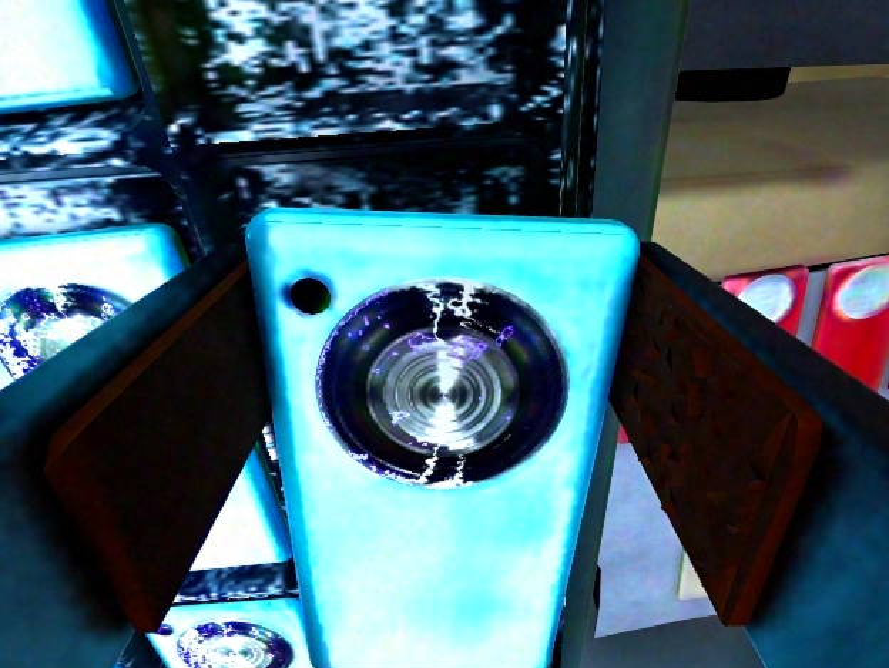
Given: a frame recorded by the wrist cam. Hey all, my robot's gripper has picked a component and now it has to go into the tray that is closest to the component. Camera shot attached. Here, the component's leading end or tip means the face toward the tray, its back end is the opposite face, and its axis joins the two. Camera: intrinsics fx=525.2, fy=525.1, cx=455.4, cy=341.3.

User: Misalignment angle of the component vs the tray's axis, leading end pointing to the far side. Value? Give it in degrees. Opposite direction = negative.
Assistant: 2
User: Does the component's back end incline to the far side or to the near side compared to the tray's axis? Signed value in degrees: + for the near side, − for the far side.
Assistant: 2
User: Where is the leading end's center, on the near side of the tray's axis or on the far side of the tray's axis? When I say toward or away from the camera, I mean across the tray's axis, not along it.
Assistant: near side
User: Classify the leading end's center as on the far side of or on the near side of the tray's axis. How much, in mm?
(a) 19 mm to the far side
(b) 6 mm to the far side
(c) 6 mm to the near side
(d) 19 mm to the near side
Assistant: c
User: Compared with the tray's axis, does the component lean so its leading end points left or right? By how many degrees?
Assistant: right, 1°
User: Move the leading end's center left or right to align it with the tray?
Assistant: left
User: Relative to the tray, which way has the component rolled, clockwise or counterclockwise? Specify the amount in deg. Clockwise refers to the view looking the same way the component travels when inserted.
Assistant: clockwise, 6°
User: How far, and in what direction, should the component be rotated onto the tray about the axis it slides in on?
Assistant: 6 degrees counterclockwise
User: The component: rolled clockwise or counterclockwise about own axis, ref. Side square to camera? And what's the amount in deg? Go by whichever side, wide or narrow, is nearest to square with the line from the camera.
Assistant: clockwise, 1°
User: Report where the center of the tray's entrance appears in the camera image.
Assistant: x=406, y=416
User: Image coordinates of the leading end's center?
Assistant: x=436, y=484
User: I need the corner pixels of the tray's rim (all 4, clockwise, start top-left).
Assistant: x=182, y=158, x=553, y=131, x=541, y=571, x=317, y=587
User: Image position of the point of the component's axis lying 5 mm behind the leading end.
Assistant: x=436, y=503
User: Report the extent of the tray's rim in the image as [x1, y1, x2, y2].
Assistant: [182, 131, 553, 587]
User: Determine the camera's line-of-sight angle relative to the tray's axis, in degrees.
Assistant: 38°
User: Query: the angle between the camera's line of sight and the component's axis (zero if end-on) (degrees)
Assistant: 44°
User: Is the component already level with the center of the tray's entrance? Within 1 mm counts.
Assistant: no
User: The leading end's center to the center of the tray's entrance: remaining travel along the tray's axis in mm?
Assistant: 28 mm
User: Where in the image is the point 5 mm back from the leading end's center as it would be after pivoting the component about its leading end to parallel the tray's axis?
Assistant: x=436, y=504
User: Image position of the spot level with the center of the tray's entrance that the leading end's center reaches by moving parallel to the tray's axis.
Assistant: x=436, y=397
